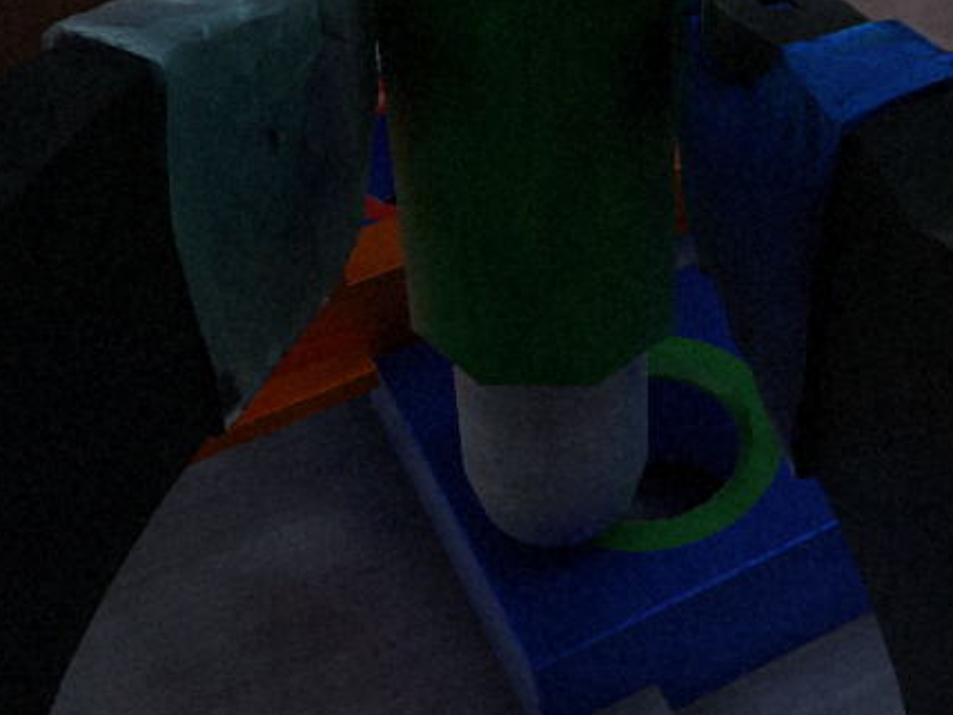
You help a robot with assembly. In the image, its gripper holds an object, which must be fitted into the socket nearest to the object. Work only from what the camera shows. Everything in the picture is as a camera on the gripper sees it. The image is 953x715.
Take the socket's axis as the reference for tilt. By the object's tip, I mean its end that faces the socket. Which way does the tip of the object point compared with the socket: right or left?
Left

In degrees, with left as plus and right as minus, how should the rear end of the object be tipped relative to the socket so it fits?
+5°

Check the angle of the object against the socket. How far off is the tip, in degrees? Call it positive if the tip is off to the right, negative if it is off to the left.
-5°

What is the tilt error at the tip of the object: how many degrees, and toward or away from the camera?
2° toward the camera

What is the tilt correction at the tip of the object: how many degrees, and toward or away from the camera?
2° away from the camera

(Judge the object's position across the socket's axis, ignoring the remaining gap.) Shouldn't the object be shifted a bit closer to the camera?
No

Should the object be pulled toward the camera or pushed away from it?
pushed

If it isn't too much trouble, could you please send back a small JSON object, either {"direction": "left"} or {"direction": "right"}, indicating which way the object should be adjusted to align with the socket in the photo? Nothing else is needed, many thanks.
{"direction": "right"}

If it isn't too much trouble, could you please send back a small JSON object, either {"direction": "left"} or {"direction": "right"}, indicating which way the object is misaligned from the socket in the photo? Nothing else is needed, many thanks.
{"direction": "left"}

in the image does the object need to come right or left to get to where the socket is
right
